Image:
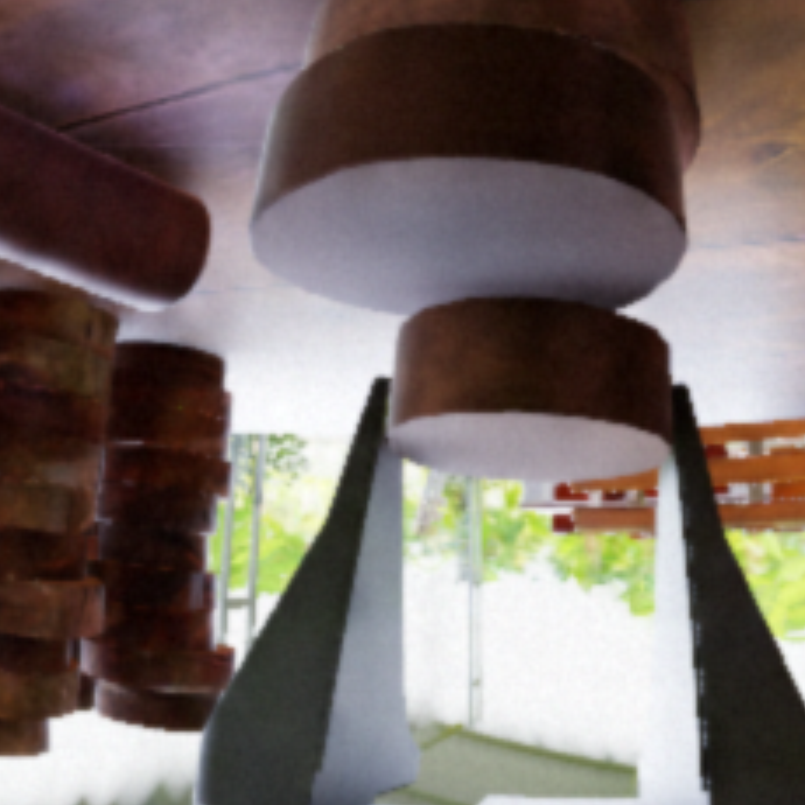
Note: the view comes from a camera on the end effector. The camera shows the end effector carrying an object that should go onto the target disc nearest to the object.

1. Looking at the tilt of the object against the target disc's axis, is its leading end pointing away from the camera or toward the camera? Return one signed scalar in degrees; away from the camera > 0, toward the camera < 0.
6

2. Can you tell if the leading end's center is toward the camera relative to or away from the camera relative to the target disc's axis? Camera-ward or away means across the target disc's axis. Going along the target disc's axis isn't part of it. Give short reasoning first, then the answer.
Leading end at (530, 356), target disc at (476, 265)
Gap along the axis ≈ 5.3 mm
Pushed straight on, it lands at (531, 329)
Its miss has a component of 61.5 px away from the camera
Scale that way ≈ 1.8 px/mm
Offset = 61.5 / 1.8 = 34.2 mm
Answer: away

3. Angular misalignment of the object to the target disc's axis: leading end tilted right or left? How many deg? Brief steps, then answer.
Leading end at (530, 356)
10 mm back along its center line: (528, 408)
If it were straight, that would be at (530, 409)
The difference has a component of 1.9 px left
At about 5.5 px/mm, that's 1.9 / 5.5 = 0.3 mm
Its tail end leans asin(0.3 / 10) = 2° that way, so its leading end points right
Answer: right, 2 degrees
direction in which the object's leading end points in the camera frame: [0.04, -0.89, 0.46]
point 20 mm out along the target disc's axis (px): (471, 401)
